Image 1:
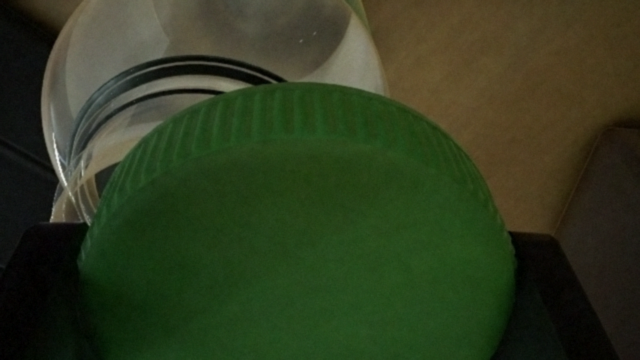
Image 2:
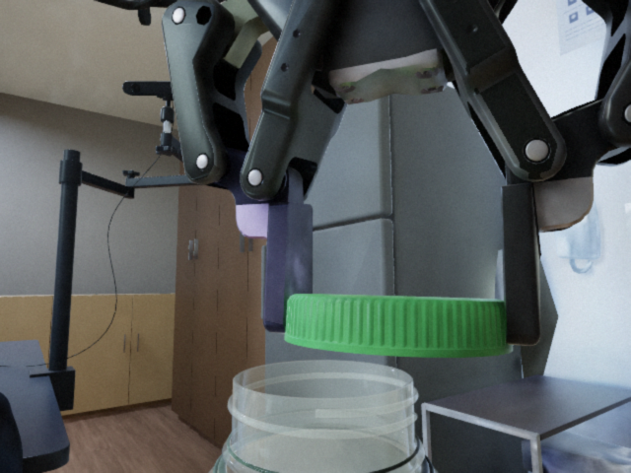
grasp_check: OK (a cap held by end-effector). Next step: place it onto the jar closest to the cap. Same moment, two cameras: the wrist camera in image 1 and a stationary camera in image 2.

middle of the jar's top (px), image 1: [194, 263]
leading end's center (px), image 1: [299, 265]
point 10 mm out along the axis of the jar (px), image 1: [184, 308]
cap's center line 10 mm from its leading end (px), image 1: [300, 315]
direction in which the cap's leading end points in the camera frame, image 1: [-0.05, -0.55, 0.83]
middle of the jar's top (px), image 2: [322, 375]
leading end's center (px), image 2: [393, 341]
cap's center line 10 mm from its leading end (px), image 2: [393, 304]
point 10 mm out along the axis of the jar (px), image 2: [322, 337]
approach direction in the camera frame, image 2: [0.00, 0.99, -0.12]
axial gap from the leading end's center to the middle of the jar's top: 9 mm
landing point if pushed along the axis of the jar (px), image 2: [393, 374]
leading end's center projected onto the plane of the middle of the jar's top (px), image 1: [299, 228]

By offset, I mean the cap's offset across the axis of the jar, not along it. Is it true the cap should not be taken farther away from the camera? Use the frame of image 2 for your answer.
Yes

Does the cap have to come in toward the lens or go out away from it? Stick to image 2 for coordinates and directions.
in

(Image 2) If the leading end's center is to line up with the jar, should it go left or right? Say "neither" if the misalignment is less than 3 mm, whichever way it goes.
left

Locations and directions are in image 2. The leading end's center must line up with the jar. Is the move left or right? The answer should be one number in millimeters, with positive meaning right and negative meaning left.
-19

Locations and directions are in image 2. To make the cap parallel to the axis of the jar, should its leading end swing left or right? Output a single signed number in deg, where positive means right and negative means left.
+2

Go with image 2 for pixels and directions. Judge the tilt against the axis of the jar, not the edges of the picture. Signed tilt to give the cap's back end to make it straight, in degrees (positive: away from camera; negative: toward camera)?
-2°

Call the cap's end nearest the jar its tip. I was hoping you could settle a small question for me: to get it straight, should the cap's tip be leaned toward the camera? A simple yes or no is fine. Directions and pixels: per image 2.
No
